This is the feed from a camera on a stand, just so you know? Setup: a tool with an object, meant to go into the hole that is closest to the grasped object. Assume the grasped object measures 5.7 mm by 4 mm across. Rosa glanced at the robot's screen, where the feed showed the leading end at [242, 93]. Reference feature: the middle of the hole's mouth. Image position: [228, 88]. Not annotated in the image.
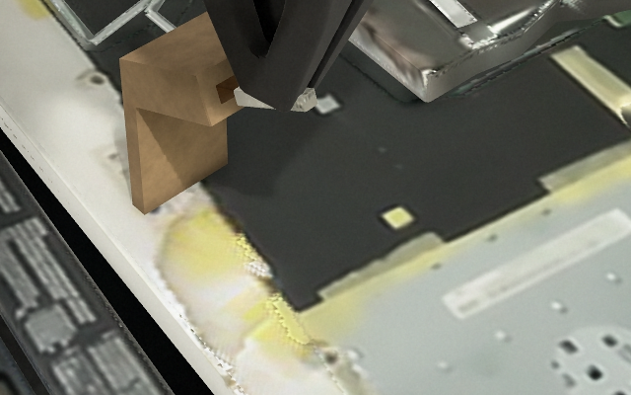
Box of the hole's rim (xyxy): [215, 73, 242, 104]
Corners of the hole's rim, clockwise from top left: [215, 85], [236, 73], [242, 92], [221, 104]
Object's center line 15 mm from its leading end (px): [289, 98]
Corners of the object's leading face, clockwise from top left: [232, 90], [247, 80], [251, 95], [236, 105]
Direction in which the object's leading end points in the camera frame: [-0.76, -0.12, 0.64]
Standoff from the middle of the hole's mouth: 4.9 mm
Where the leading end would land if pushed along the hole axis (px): [229, 90]
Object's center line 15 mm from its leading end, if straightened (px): [282, 102]
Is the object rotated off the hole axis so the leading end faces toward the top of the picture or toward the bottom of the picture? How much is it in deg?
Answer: Down, 5°
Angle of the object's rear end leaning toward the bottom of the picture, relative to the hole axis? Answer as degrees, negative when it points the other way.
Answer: -5
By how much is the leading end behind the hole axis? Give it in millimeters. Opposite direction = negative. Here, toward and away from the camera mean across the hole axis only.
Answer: 0.2
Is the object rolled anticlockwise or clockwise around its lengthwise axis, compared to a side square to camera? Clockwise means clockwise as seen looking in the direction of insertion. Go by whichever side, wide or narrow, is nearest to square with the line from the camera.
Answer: Anticlockwise
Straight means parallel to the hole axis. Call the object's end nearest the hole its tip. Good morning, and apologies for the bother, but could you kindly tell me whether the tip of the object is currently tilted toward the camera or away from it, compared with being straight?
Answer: Toward
